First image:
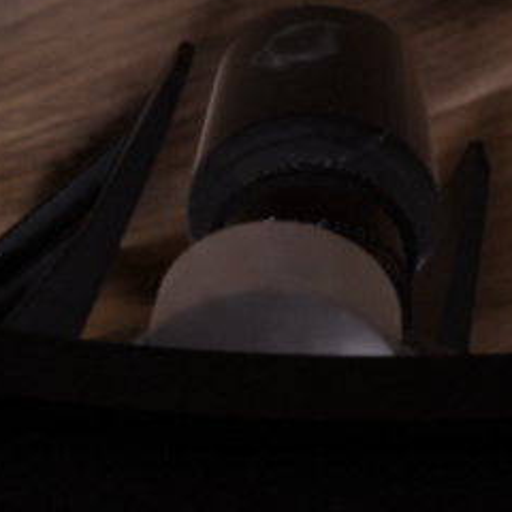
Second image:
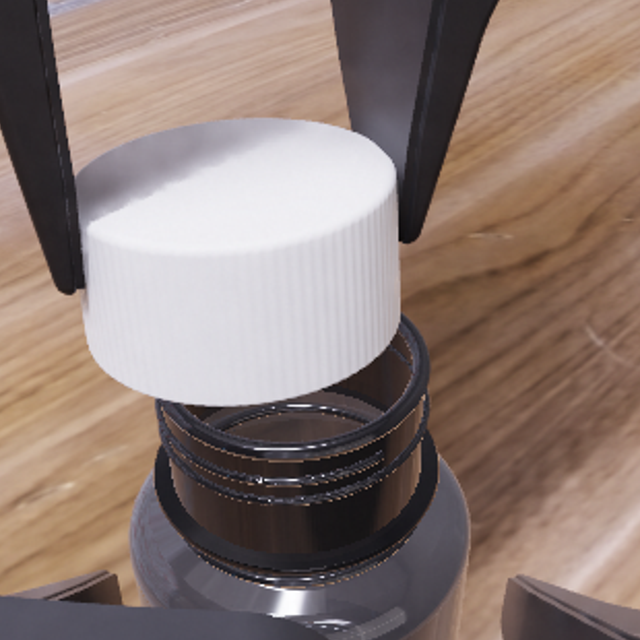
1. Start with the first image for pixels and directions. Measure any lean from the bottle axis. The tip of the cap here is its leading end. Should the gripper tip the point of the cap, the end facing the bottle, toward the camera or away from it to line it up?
Toward the camera

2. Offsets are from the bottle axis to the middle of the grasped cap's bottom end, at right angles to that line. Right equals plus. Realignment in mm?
4.5 mm

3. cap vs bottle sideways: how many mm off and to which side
4.5 mm, left

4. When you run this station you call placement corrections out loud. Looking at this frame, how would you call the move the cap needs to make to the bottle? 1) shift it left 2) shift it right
2

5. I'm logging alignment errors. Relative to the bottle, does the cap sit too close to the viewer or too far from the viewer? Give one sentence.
It sits too close to the viewer.
